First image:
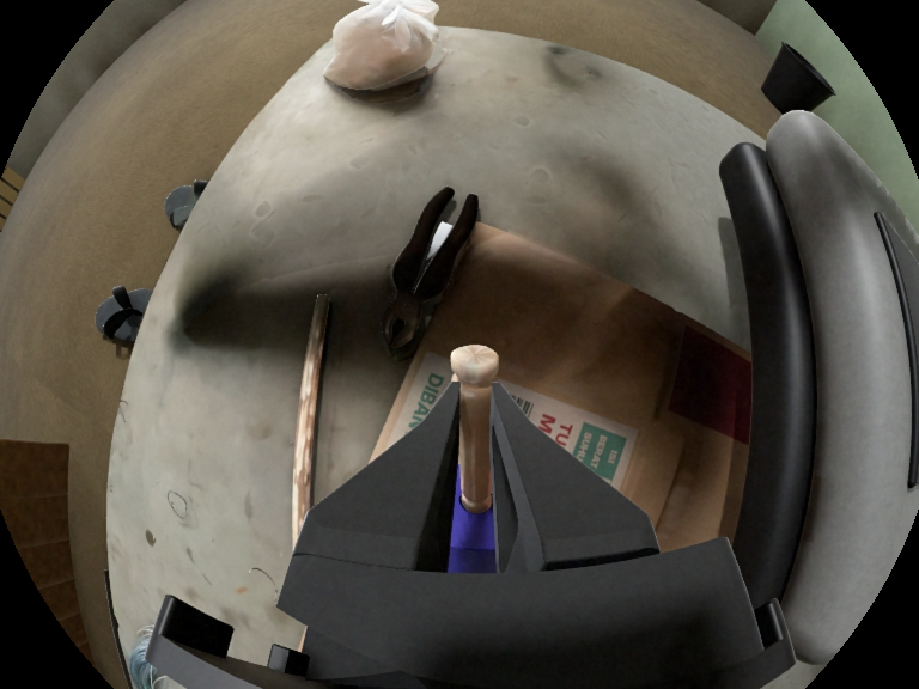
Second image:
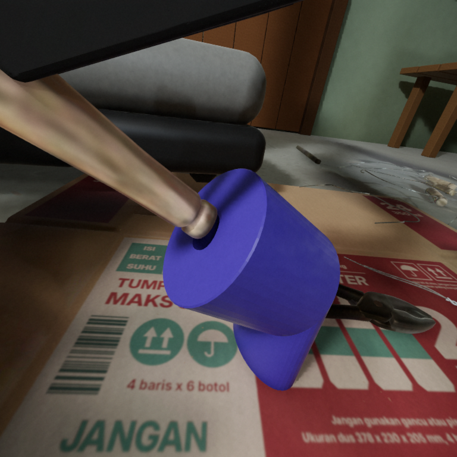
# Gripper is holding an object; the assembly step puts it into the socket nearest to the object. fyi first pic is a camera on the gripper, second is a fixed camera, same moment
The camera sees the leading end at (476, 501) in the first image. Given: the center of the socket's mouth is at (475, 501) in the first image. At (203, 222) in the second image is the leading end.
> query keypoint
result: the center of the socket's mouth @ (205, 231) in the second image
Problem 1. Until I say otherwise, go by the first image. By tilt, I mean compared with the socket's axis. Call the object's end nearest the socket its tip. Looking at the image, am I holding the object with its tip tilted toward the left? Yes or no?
No
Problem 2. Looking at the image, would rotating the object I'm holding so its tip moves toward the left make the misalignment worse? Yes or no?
No
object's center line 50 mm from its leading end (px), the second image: (71, 129)
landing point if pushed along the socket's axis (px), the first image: (475, 505)
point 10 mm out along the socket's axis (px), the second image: (185, 219)
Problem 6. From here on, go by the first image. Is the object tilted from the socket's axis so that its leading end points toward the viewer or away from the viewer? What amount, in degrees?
away, 6°
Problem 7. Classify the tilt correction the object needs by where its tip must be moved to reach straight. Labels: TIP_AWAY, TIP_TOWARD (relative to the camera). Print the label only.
TIP_TOWARD
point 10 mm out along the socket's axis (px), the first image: (477, 488)
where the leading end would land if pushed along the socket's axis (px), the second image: (209, 225)
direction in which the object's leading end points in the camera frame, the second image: [0.59, 0.45, 0.67]
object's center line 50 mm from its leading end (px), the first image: (475, 426)
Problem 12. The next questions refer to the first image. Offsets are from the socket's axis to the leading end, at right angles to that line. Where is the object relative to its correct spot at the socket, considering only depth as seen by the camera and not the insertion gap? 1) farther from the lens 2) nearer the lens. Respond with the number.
2
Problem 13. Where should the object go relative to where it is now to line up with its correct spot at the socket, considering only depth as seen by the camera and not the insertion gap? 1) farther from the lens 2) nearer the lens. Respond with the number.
1
